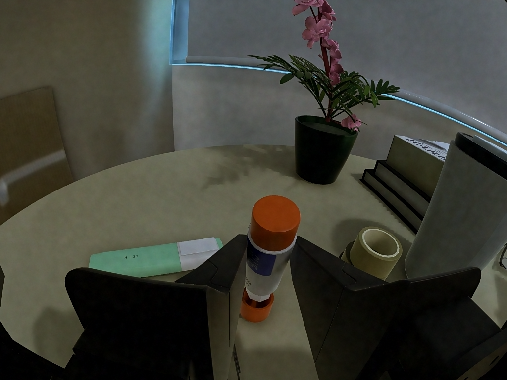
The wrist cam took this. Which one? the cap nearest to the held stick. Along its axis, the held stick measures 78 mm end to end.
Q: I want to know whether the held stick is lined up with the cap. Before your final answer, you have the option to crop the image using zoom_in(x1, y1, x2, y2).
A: zoom_in(200, 210, 320, 330)
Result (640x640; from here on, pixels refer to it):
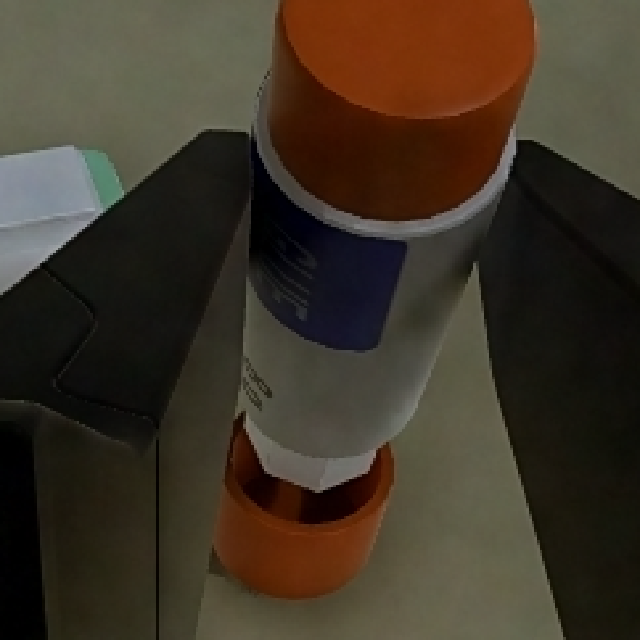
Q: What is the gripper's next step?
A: Tilt the held stick's upper end 13.3 degrees to the far side, pivoting on its leading end. Move the held stick 2.0 mm to the near side. Then slide it straight in.
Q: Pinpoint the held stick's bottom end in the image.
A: (315, 426)
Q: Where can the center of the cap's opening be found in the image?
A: (307, 461)
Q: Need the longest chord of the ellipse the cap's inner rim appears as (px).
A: 151 px
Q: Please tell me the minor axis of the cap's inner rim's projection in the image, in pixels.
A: 122 px
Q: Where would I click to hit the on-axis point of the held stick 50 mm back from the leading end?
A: (364, 219)
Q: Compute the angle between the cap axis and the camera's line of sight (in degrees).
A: 33.3 degrees
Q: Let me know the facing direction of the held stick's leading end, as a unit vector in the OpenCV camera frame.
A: [-0.06, 0.71, 0.70]
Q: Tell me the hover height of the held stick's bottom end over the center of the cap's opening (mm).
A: 5.0 mm
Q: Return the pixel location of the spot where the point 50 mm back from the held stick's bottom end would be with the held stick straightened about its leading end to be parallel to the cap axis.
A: (378, 121)
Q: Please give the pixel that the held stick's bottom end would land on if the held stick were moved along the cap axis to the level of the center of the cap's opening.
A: (310, 448)
